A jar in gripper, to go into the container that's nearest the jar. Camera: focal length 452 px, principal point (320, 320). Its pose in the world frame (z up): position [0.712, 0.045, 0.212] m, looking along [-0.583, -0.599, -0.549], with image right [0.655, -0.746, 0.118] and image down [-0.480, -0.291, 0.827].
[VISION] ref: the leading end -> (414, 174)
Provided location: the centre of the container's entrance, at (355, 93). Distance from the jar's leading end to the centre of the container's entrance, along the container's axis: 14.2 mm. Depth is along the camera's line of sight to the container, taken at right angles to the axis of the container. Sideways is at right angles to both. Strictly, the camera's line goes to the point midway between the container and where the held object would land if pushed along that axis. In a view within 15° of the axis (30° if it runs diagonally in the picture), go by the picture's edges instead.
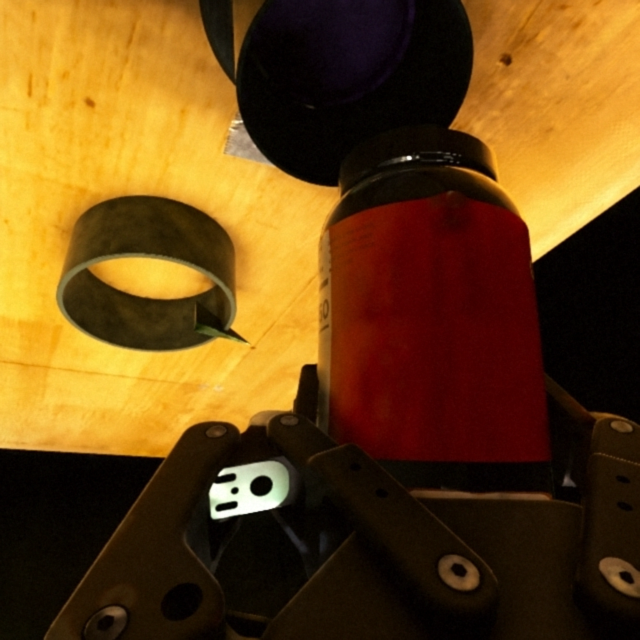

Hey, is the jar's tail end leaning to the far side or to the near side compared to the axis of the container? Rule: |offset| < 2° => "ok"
Far side

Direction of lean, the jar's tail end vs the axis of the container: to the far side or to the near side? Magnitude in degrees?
Far side, 15°

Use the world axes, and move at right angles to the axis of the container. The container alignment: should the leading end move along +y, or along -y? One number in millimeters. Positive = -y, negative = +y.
-32

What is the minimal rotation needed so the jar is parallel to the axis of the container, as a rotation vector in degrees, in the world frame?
[-7, 19, 0]

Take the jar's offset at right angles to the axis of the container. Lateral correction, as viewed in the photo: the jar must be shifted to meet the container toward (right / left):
Left

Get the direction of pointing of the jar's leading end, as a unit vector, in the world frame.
[0.33, 0.12, -0.94]

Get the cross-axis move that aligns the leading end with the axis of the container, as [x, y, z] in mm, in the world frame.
[3.9, 32.0, 0.0]

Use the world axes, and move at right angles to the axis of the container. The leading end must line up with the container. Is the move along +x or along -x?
+x

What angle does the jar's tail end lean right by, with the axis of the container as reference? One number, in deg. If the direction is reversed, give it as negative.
-14

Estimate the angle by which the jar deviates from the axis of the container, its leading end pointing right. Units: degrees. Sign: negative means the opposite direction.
+14

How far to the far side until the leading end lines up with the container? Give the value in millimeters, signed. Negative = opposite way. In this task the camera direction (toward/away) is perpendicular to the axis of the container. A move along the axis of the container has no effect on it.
-30

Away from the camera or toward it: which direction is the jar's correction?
Toward the camera.

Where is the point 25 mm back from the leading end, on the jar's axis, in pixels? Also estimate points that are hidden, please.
(417, 237)

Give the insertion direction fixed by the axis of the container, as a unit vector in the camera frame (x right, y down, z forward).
[-0.12, -0.83, 0.55]

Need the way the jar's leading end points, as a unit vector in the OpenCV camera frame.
[0.02, -0.97, 0.25]

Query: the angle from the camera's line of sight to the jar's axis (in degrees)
58°

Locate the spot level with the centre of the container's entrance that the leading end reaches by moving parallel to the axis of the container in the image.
(406, 150)

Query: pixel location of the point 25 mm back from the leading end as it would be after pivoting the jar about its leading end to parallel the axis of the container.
(431, 222)
